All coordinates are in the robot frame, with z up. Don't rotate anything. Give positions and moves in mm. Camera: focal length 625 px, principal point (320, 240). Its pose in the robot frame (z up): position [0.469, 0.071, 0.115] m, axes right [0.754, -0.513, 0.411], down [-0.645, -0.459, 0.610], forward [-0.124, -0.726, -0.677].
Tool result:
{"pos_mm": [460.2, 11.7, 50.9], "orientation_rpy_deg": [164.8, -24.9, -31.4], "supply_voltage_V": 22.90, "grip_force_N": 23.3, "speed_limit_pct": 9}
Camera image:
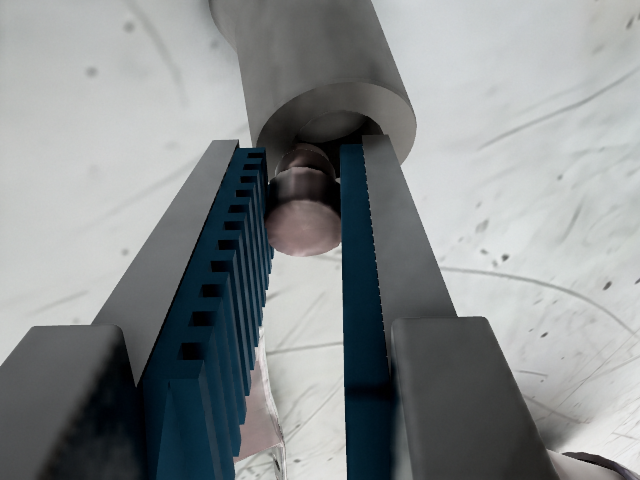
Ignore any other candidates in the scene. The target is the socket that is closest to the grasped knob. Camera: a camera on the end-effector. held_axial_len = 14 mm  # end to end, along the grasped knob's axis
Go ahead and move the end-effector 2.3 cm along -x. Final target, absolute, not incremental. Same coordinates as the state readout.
[437.2, 11.7, 50.9]
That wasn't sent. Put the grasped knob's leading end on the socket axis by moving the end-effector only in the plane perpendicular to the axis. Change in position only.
[4.3, -2.4, 1.3]
